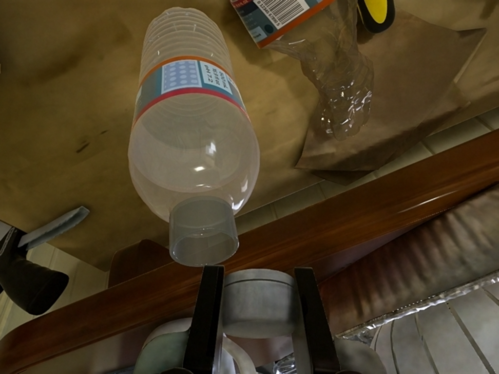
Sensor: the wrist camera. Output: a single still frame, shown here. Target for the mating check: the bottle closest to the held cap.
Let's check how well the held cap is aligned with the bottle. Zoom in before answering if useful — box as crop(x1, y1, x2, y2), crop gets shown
crop(100, 134, 340, 374)
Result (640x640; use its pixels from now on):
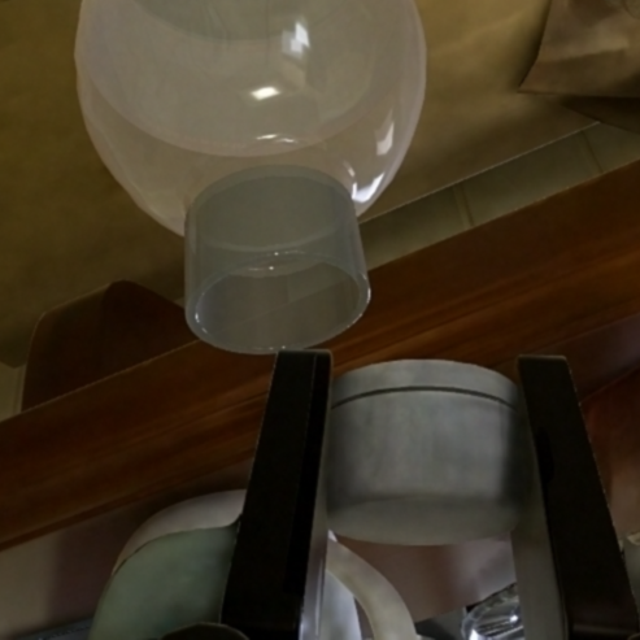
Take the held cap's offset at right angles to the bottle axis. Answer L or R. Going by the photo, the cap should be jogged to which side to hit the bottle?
L
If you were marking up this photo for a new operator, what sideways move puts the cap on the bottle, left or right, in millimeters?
Left, 17 mm
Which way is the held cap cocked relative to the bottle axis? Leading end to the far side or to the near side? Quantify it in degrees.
4 degrees to the near side
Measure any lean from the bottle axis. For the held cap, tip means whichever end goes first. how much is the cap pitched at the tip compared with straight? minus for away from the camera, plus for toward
+4°
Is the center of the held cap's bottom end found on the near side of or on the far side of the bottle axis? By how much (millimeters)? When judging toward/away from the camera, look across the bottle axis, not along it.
3 mm to the far side
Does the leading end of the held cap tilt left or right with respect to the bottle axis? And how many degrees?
11 degrees right
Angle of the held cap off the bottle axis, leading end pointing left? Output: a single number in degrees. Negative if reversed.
-11
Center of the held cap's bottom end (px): (419, 398)
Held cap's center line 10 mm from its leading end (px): (421, 477)
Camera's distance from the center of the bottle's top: 11.4 cm
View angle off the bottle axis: 58 degrees
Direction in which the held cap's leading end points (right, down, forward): [0.00, -0.77, 0.63]
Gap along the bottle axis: 16 mm
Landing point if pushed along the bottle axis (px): (398, 299)
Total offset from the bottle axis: 17 mm
